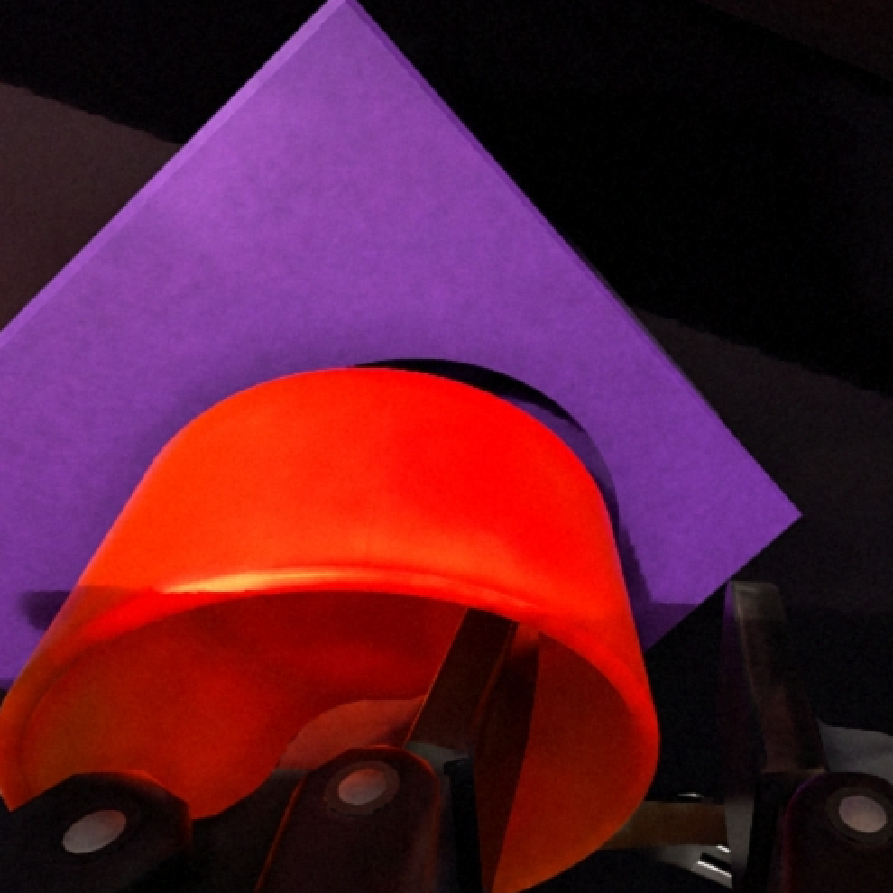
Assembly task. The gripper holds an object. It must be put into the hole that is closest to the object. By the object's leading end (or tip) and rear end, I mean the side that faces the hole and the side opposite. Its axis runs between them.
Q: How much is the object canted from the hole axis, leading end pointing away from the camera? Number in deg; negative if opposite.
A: -10

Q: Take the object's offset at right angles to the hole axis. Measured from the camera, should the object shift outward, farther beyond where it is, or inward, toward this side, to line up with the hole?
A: Outward

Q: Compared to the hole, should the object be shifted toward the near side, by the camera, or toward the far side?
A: Toward the far side, 7 mm.

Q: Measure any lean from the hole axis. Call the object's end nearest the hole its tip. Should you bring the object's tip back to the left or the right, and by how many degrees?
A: The left, 9°
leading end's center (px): (391, 549)
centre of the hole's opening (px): (420, 555)
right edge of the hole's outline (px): (619, 528)
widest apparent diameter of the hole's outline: 439 px
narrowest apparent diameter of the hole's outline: 352 px
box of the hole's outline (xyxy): [183, 358, 618, 713]
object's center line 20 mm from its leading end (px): (374, 674)
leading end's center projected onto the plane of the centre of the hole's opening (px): (388, 515)
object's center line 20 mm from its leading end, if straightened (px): (400, 647)
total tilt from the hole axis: 14°
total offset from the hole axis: 8 mm
